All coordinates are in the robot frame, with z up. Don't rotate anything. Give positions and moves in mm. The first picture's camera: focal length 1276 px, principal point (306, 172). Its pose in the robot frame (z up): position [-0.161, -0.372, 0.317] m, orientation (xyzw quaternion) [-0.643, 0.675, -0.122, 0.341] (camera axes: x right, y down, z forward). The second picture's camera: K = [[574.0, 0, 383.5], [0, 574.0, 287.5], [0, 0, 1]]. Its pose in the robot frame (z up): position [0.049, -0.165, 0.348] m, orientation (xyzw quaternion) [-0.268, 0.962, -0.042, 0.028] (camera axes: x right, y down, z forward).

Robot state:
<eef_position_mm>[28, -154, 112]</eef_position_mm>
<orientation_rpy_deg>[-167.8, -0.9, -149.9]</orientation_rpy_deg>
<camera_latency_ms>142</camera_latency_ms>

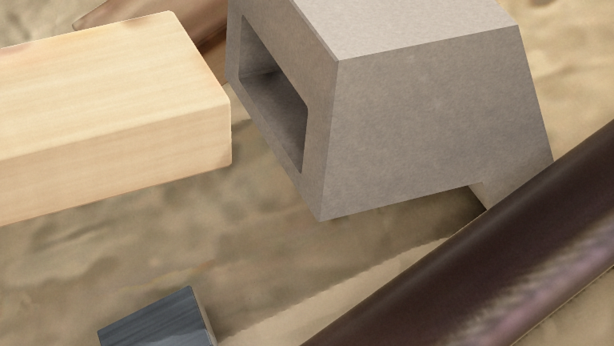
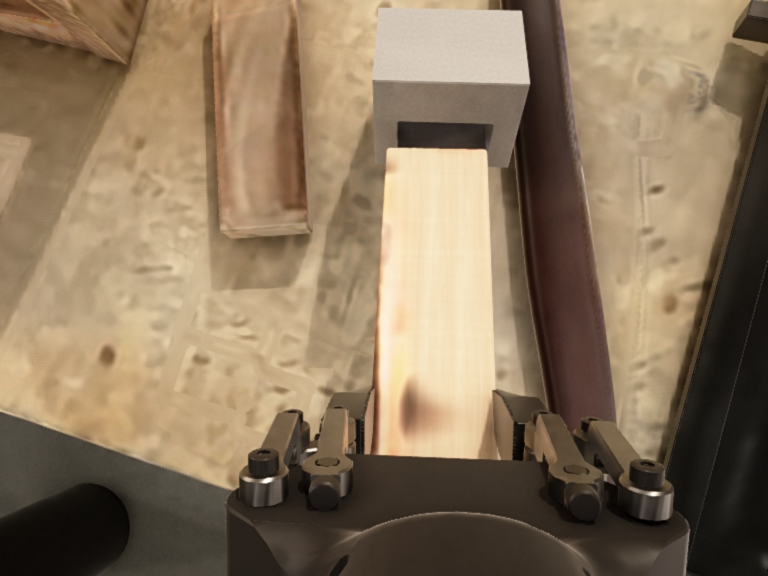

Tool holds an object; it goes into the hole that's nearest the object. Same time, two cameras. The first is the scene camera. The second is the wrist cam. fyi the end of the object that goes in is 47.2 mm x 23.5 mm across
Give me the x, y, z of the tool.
[28, -154, 112]
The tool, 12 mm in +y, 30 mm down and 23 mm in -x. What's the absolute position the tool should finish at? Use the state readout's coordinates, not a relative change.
[5, -142, 82]
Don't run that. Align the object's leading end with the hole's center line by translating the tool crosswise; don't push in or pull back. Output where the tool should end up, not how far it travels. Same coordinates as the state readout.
[24, -154, 108]
